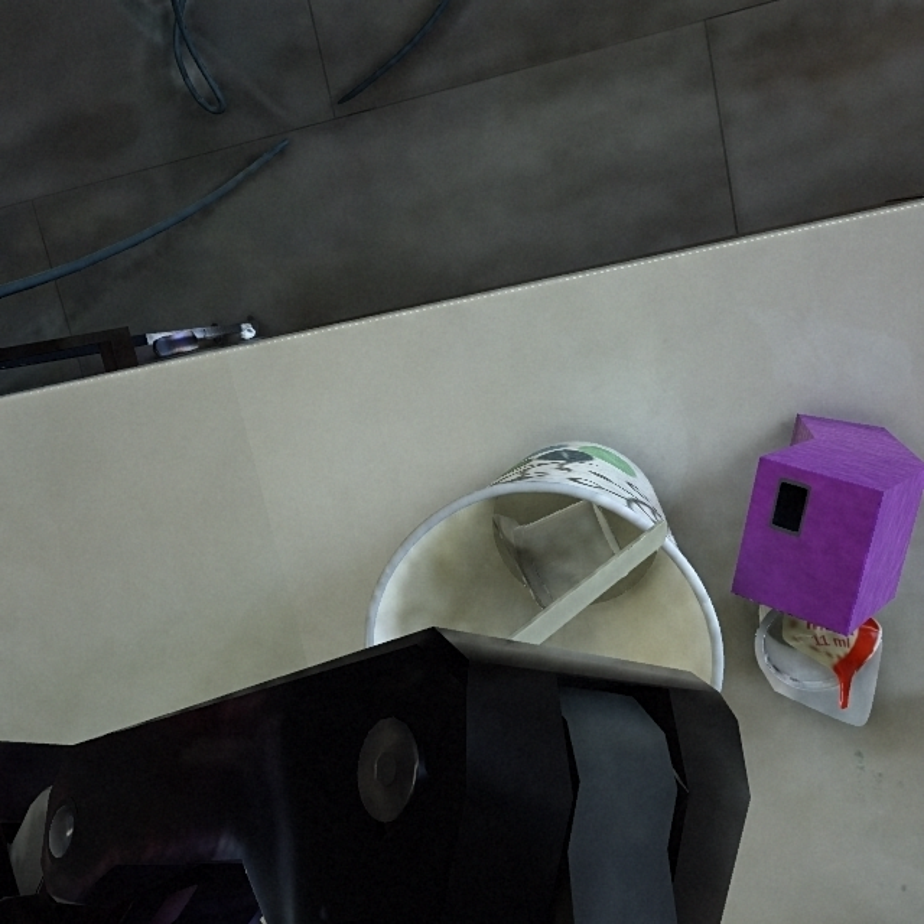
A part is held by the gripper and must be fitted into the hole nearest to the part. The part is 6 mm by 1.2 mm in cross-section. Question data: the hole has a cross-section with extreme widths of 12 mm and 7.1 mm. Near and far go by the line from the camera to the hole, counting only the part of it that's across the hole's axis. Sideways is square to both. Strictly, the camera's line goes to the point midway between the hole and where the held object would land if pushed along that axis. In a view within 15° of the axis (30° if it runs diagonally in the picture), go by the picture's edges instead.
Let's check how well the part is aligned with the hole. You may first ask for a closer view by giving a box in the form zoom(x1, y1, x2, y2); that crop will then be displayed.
zoom(580, 330, 920, 670)
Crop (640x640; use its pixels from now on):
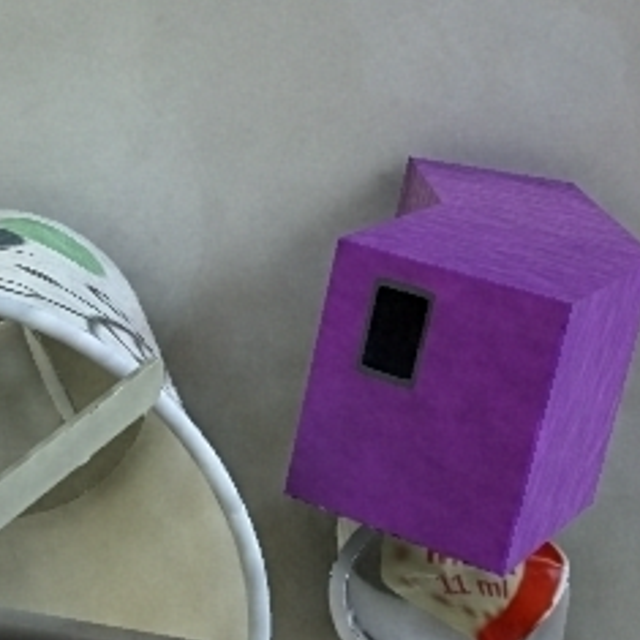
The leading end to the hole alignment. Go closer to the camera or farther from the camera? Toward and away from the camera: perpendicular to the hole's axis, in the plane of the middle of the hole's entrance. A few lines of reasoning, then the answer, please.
Leading end at (159, 375), hole at (394, 332)
Gap along the axis ≈ 48.9 mm
Pushed straight in, it lands at (329, 306)
Its miss has a component of 47.6 px farther from the camera
Scale that way ≈ 6.77 px/mm
Offset = 47.6 / 6.77 = 7.0 mm
=> closer
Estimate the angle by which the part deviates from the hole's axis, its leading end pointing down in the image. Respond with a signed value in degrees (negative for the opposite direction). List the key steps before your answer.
Leading end at (159, 375)
30 mm back along its center line: (27, 479)
If it were straight, that would be at (22, 431)
The difference has a component of 46.4 px down in the image
At about 9.43 px/mm, that's 46.4 / 9.43 = 4.9 mm
Its rear end leans asin(4.9 / 30) = 9° that way, so its leading end points up in the image
=> -9
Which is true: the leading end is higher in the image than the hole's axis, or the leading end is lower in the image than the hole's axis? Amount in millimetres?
higher, 6.8 mm
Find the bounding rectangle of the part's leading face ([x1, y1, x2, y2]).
[153, 352, 165, 398]
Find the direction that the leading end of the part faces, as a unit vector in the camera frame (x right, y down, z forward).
[0.63, -0.32, 0.71]
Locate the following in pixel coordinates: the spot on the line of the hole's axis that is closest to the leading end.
(232, 408)
